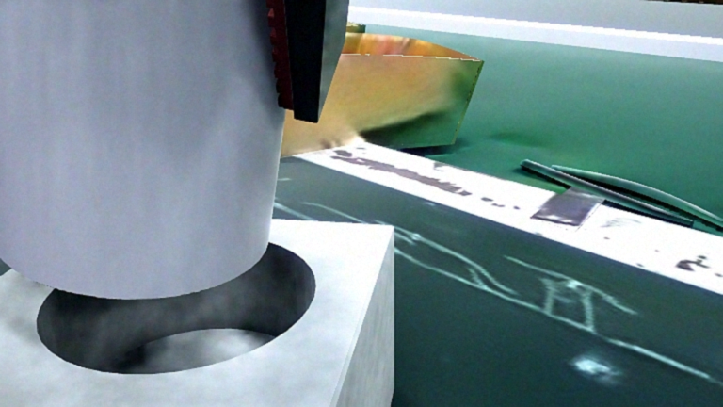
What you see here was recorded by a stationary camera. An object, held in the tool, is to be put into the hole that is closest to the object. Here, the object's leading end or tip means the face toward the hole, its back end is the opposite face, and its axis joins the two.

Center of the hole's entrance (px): (182, 292)
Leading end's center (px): (138, 228)
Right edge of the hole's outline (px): (311, 269)
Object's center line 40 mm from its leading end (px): (144, 43)
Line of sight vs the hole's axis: 62 deg
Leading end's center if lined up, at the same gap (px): (174, 238)
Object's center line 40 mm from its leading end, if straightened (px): (108, 39)
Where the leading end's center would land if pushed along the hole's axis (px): (146, 279)
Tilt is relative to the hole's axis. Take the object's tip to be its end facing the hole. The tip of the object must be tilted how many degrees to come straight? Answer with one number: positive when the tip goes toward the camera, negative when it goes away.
+5°
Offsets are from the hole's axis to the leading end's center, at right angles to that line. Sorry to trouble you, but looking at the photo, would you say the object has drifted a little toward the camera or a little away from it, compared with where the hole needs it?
away
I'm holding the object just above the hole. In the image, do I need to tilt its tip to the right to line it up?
Yes
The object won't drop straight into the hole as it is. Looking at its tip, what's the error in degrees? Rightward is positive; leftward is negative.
-9°
